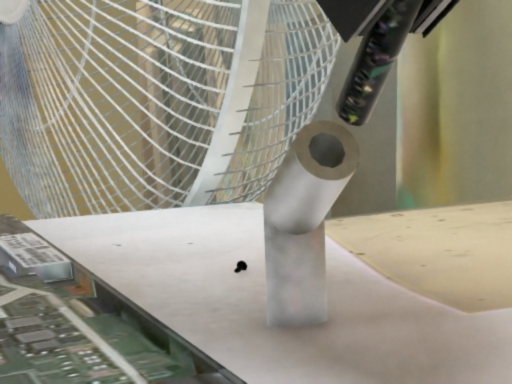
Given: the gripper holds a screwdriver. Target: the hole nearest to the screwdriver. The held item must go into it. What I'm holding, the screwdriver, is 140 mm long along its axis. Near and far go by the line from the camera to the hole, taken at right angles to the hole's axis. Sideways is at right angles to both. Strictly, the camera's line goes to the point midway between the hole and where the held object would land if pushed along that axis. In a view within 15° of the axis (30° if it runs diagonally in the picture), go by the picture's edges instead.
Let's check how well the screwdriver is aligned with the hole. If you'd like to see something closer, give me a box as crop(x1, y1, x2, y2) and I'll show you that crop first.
crop(230, 10, 450, 230)
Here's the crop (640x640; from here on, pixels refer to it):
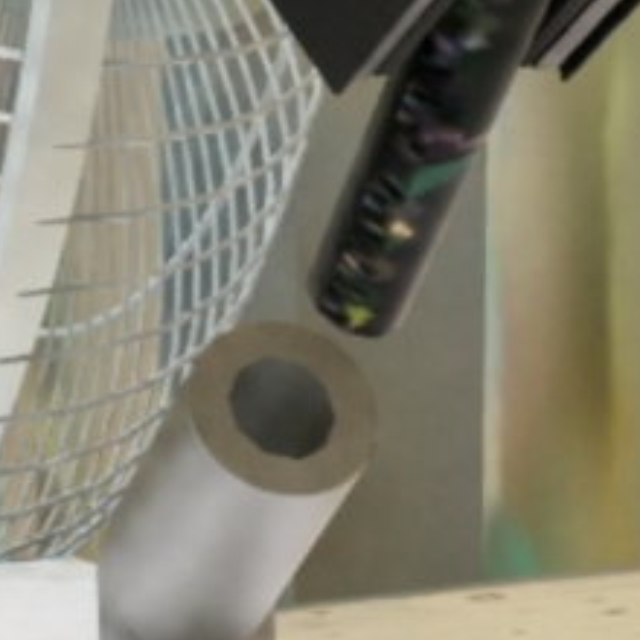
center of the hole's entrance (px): (283, 407)
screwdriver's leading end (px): (355, 295)
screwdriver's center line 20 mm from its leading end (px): (410, 170)
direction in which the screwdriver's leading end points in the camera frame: [-0.19, 0.52, 0.83]
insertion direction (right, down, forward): [-0.23, 0.43, 0.87]
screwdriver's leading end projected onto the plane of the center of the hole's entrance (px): (289, 405)
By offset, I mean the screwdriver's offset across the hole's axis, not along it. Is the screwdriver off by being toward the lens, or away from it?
Away from the lens, 1 mm.
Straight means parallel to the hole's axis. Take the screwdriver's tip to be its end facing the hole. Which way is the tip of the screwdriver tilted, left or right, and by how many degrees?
Right, 5 degrees
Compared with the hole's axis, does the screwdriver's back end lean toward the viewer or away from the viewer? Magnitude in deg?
4 deg away
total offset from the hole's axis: 1 mm
